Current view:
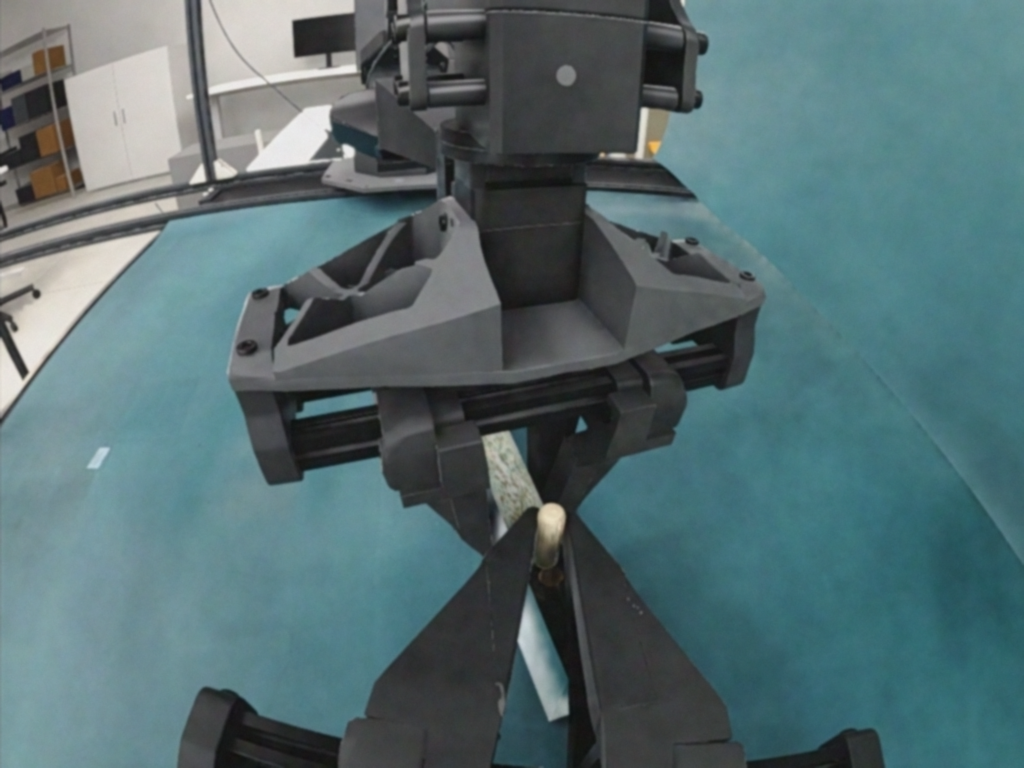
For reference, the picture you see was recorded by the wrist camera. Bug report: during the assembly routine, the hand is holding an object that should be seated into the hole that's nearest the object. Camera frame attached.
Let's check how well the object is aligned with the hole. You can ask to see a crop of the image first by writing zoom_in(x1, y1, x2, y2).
zoom_in(460, 470, 590, 600)
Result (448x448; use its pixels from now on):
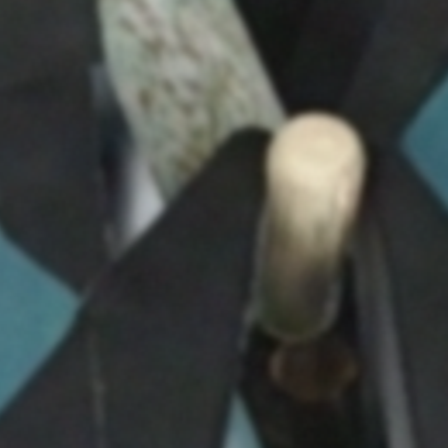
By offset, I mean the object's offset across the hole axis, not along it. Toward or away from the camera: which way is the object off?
Away from the camera
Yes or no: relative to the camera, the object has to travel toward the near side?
Yes
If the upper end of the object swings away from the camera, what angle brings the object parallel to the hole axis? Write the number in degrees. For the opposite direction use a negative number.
-6
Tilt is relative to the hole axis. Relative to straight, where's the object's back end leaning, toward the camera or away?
It's leaning away from the camera.
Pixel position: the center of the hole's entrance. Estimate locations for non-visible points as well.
(314, 362)
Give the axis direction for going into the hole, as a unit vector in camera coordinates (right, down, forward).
[-0.04, 0.78, 0.63]
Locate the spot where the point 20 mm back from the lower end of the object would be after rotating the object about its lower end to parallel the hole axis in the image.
(312, 194)
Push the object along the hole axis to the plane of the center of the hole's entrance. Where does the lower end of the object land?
(290, 323)
